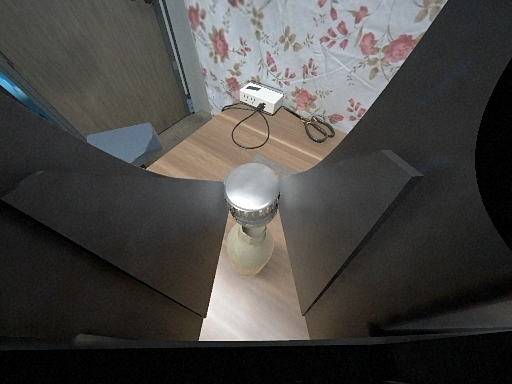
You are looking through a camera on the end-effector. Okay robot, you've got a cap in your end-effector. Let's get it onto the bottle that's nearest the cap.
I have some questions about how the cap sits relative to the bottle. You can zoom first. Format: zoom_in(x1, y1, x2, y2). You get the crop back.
zoom_in(200, 170, 300, 270)
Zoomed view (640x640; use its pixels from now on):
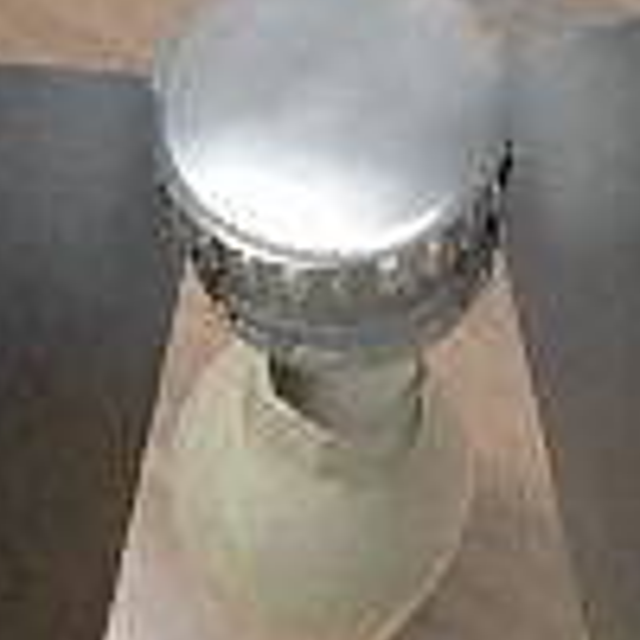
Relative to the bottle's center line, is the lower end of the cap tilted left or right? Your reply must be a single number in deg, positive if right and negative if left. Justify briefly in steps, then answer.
Lower end at (346, 231)
20 mm back along its center line: (334, 141)
If it were straight, that would be at (359, 135)
The difference has a component of 23.6 px left
At about 10.6 px/mm, that's 23.6 / 10.6 = 2.2 mm
Its upper end leans asin(2.2 / 20) = 6° that way, so its lower end points right
=> 6
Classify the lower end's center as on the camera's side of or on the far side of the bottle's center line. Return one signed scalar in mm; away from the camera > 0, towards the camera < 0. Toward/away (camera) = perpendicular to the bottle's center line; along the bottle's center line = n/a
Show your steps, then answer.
Lower end at (346, 231), bottle at (340, 353)
Gap along the axis ≈ 54.4 mm
Pushed straight on, it lands at (325, 390)
Its miss has a component of 38.3 px towards the camera
Scale that way ≈ 6.15 px/mm
Offset = 38.3 / 6.15 = 6.2 mm
=> -6.2
